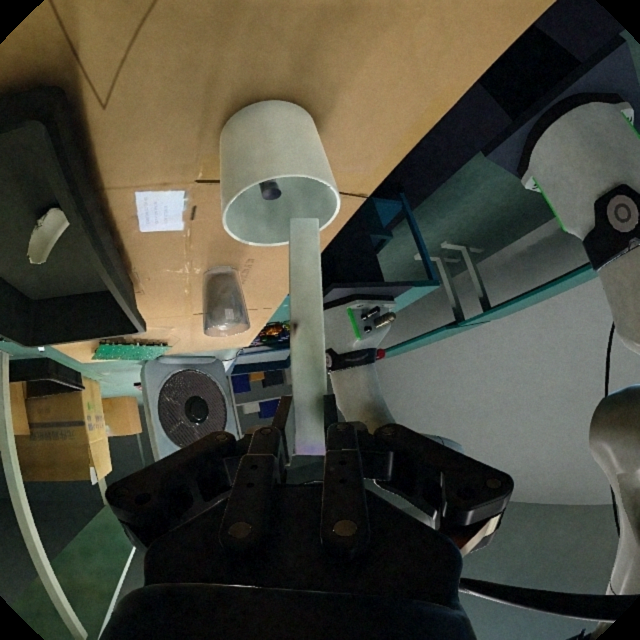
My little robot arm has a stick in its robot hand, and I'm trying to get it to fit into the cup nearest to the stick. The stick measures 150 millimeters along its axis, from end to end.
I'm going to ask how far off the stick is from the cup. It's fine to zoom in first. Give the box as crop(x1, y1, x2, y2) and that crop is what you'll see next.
crop(160, 120, 420, 380)
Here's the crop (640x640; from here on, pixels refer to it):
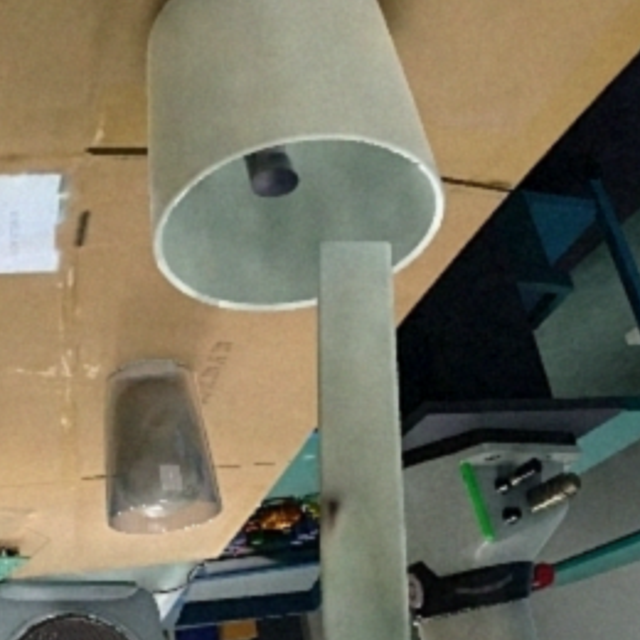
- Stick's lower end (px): (353, 244)
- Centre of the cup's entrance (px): (301, 236)
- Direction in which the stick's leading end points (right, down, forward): [-0.04, -0.97, 0.24]
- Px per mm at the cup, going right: 3.6
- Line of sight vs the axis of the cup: 55 degrees
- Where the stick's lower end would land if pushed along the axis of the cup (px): (349, 227)
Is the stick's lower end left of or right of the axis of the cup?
Right
